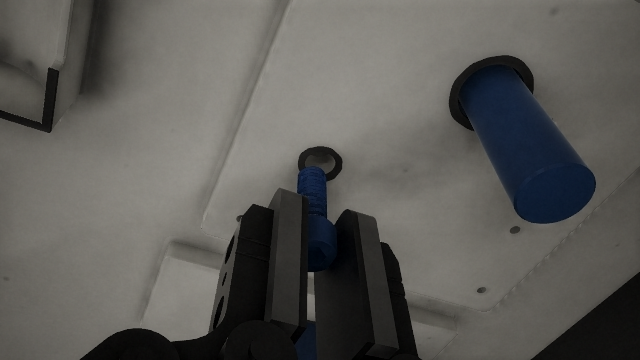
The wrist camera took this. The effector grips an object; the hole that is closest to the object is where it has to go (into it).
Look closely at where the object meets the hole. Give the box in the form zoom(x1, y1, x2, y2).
zoom(230, 150, 370, 290)
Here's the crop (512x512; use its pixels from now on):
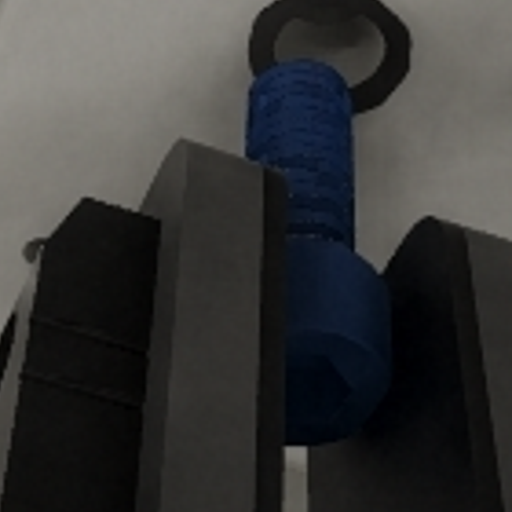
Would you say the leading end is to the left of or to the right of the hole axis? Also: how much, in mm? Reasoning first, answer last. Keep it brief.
Leading end at (299, 98), hole at (329, 53)
Gap along the axis ≈ 5.8 mm
Pushed straight in, it lands at (298, 53)
Its miss has a component of 31.2 px to the left
Scale that way ≈ 12.84 px/mm
Offset = 31.2 / 12.84 = 2.4 mm
Answer: left, 2.4 mm
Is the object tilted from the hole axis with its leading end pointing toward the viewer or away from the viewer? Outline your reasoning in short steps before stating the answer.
Leading end at (299, 98)
20 mm back along its center line: (297, 299)
If it were straight, that would be at (303, 283)
The difference has a component of 16.7 px away from the viewer
At about 10.81 px/mm, that's 16.7 / 10.81 = 1.5 mm
Its rear end leans asin(1.5 / 20) = 4° that way, so its leading end points toward the viewer
Answer: toward
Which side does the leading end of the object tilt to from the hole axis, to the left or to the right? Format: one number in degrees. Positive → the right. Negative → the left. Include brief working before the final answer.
Leading end at (299, 98)
20 mm back along its center line: (297, 299)
If it were straight, that would be at (303, 283)
The difference has a component of 6.5 px to the left
At about 14.95 px/mm, that's 6.5 / 14.95 = 0.4 mm
Its rear end leans asin(0.4 / 20) = 1° that way, so its leading end points to the right
Answer: 1
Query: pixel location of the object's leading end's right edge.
(352, 97)
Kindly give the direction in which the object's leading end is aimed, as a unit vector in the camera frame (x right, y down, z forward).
[-0.01, -0.68, 0.74]
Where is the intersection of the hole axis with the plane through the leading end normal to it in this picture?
(331, 98)
